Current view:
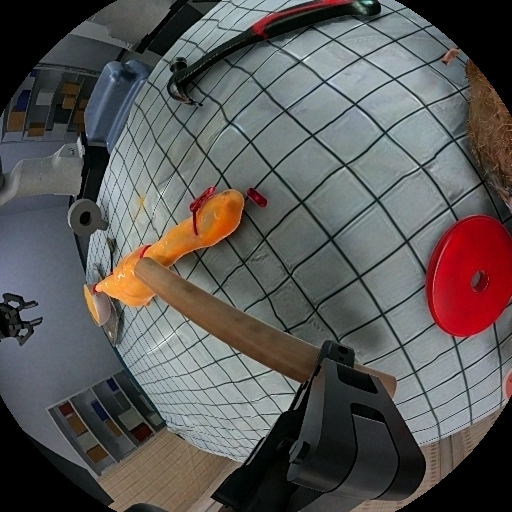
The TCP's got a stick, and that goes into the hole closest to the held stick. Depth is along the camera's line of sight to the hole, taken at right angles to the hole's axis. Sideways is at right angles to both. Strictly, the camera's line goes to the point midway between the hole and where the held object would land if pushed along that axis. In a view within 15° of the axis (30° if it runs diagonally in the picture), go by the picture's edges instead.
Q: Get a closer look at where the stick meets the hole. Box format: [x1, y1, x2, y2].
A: [40, 160, 250, 370]
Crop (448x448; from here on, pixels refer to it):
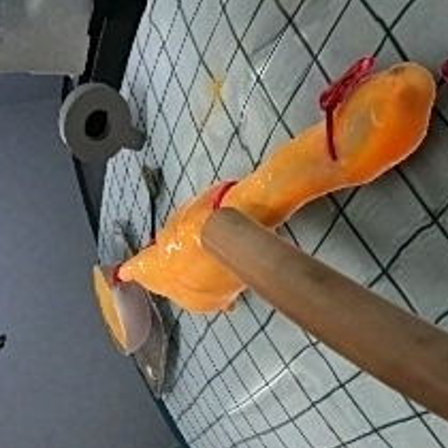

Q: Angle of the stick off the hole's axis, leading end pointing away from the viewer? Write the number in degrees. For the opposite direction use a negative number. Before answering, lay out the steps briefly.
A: Leading end at [222, 231]
50 mm back along its center line: [285, 276]
If it were straight, that would be at [283, 276]
The difference has a component of 0.8 px away from the viewer
At about 1.56 px/mm, that's 0.8 / 1.56 = 0.5 mm
Its rear end leans asin(0.5 / 50) = 1° that way, so its leading end points toward the viewer
=> -1

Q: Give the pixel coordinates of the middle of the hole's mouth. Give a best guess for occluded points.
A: [98, 125]

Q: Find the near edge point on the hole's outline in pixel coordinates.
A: [88, 115]

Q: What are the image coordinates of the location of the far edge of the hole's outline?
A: [108, 134]

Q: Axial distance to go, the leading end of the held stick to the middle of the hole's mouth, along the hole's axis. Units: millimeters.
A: Unclear at this size: probably 232 to 278 mm. A closer look would help.

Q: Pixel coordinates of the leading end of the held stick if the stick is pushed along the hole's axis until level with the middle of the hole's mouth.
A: [96, 124]
